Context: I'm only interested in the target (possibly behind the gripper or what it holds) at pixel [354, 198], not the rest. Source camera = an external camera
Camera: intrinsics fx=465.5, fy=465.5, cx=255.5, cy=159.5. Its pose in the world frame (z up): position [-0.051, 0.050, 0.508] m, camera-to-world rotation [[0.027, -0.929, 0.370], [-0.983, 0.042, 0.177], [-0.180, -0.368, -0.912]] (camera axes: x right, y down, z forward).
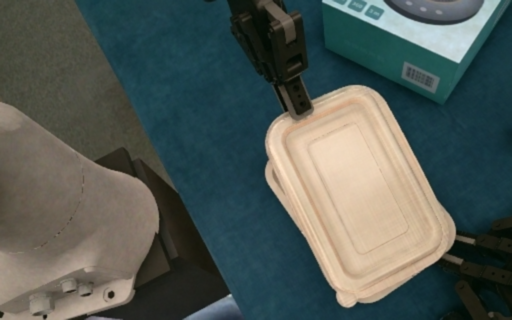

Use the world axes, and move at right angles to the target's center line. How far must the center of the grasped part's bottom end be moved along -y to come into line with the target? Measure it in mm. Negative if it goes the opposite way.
-1.3
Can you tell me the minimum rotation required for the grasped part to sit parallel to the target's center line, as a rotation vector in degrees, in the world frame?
[-16, 11, 0]
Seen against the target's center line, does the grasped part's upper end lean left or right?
Right
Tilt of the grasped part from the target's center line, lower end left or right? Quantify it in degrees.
17° left
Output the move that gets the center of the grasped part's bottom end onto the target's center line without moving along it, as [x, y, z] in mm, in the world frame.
[0.2, 1.3, 0.0]
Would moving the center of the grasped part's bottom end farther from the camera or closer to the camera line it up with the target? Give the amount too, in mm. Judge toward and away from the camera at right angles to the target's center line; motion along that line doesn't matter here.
0.1 mm farther
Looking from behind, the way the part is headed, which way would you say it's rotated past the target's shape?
Clockwise.
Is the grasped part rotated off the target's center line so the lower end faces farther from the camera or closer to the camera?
Farther
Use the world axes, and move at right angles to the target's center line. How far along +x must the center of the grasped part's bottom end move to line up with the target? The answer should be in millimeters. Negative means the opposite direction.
0.2
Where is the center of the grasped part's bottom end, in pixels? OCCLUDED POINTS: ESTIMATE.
(356, 187)
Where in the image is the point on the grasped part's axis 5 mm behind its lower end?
(358, 186)
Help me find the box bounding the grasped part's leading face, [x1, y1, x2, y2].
[252, 75, 461, 312]
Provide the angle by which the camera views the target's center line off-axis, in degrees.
17
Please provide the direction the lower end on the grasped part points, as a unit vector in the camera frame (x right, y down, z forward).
[-0.10, 0.19, 0.98]
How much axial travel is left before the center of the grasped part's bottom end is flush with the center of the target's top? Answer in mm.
Can't tell exactly from this far: roughly 0 to 42 mm. A closer look would help.
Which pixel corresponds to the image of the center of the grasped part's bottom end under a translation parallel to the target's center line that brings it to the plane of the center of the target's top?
(356, 198)
